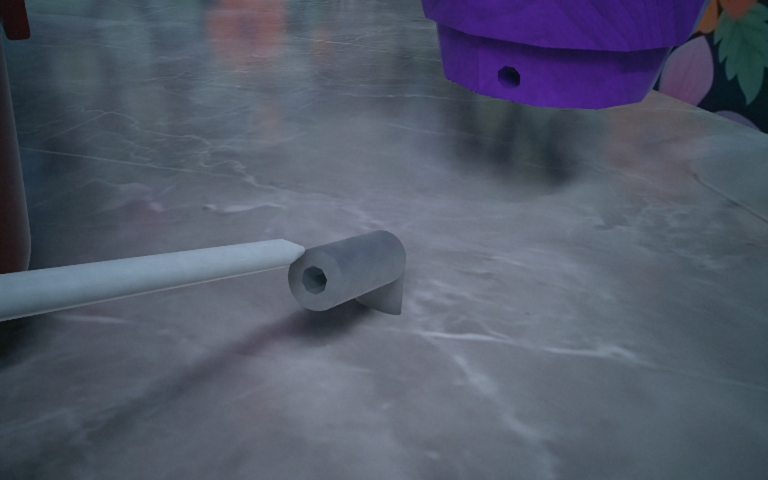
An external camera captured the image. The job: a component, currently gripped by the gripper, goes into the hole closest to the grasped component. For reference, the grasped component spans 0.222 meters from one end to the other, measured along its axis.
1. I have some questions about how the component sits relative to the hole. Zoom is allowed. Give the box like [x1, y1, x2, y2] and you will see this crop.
[220, 160, 380, 320]
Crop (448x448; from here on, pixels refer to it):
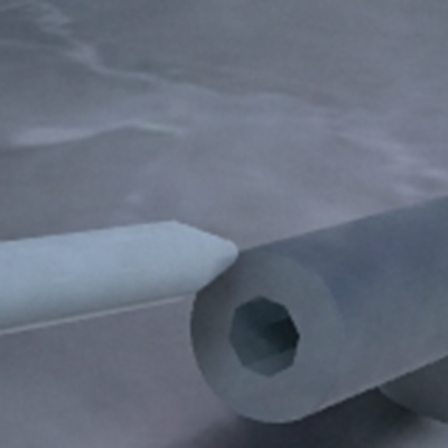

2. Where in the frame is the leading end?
[229, 252]

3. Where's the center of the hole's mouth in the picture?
[263, 336]

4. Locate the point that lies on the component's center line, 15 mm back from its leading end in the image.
[127, 268]

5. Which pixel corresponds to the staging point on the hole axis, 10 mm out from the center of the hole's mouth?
[199, 359]

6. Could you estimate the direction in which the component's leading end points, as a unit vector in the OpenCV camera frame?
[0.43, -0.07, 0.90]

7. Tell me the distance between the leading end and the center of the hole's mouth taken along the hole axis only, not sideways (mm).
2.0

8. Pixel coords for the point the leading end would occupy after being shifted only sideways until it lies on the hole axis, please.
[251, 341]

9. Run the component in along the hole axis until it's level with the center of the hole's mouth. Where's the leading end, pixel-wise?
[242, 248]

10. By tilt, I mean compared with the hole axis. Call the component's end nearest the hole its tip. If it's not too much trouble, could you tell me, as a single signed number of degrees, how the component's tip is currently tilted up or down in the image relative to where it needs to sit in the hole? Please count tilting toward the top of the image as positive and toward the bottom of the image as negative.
-3°

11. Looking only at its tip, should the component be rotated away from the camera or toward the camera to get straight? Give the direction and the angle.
Toward the camera, 2°
